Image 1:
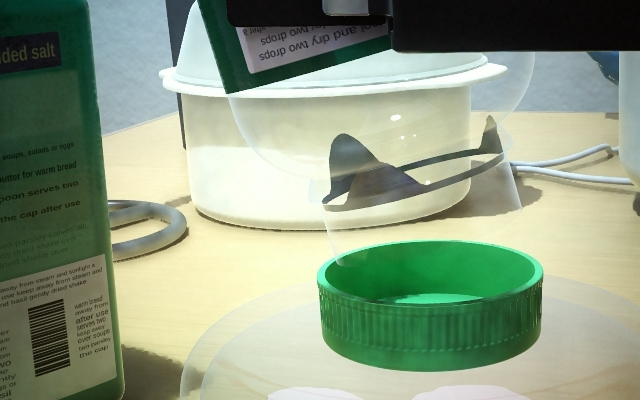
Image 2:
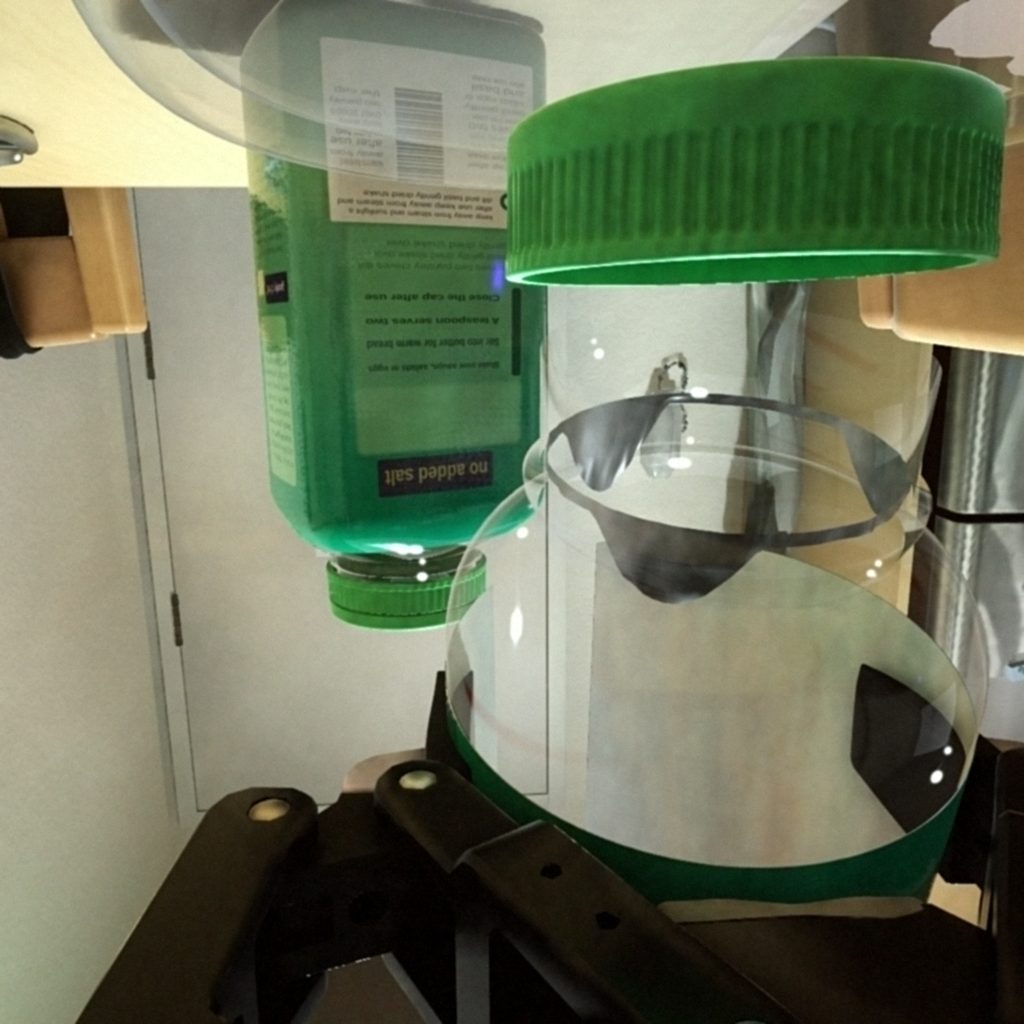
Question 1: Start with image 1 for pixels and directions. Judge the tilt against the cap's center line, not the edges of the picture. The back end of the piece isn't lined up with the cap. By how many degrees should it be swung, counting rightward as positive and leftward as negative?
+14.0°
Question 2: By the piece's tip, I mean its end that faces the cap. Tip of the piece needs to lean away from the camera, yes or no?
Yes
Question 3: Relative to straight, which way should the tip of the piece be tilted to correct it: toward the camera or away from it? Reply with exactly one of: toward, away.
away
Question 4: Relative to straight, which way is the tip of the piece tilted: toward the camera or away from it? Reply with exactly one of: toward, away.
toward
